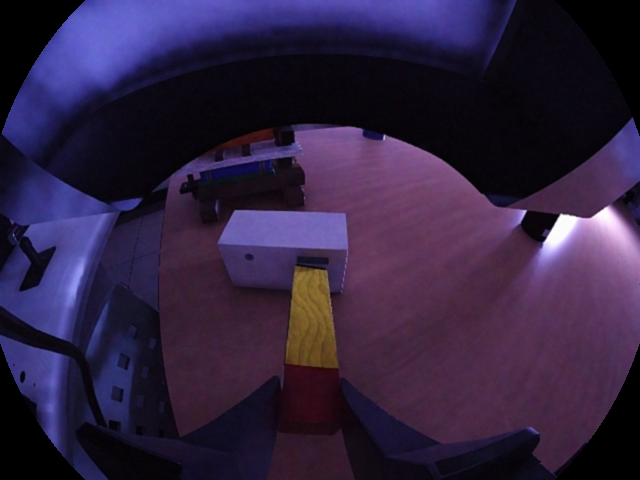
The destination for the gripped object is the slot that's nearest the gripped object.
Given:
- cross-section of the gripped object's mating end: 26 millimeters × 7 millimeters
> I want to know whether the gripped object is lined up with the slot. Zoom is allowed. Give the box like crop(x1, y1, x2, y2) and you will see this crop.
crop(240, 240, 390, 390)
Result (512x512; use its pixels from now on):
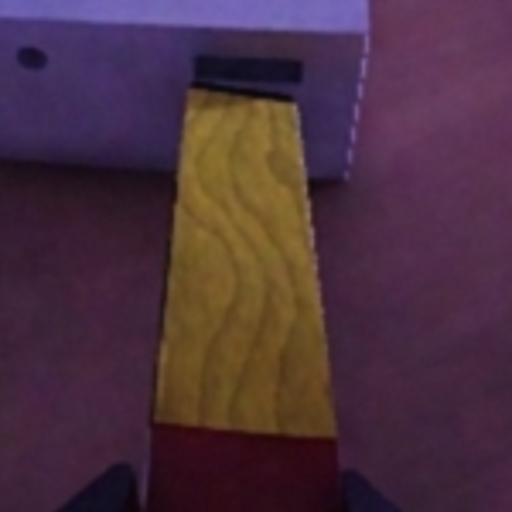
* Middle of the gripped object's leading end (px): (241, 89)
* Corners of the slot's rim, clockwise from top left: (191, 55), (303, 60), (302, 83), (193, 78)
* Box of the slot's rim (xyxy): [191, 55, 303, 83]
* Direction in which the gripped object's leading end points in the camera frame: [-0.03, -0.44, 0.90]
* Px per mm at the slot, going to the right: 4.0
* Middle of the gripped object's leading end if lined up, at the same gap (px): (245, 90)
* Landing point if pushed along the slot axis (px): (243, 69)
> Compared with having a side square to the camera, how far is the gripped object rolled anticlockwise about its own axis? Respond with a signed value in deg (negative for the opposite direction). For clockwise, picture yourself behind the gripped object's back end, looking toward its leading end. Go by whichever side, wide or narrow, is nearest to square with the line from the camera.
-9.2
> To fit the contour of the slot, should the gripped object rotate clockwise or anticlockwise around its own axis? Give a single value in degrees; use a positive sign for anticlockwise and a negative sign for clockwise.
+9.9
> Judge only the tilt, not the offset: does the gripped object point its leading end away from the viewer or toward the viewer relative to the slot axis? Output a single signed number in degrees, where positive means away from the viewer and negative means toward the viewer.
+15.8
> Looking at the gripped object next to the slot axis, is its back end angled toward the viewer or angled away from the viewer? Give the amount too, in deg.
Toward, 15.8°
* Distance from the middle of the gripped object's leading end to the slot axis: 0.1 cm
